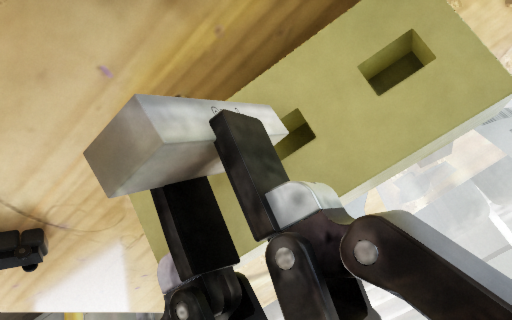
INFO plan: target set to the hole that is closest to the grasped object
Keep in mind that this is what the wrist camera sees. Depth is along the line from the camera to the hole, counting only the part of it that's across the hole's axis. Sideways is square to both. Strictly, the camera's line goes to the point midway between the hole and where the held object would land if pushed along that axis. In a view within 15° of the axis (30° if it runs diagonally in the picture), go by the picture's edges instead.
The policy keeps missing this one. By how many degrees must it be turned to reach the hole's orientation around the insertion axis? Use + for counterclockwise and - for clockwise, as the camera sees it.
-2°
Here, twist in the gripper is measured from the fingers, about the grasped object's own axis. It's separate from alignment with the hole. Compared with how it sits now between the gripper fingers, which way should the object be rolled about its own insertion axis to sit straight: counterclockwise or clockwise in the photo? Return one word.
clockwise
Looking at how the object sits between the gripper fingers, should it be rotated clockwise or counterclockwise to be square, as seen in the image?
Clockwise
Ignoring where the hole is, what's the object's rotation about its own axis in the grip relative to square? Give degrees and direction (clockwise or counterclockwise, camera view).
5° counterclockwise
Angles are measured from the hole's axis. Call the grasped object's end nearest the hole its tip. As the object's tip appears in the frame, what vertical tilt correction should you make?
Tip tilted down
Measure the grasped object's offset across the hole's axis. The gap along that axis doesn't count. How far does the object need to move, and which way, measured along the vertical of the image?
4.1 mm toward the top
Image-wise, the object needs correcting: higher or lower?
Higher
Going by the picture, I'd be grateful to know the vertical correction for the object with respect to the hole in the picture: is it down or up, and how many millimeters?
Up, 4.1 mm
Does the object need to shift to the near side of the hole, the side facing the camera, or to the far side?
near
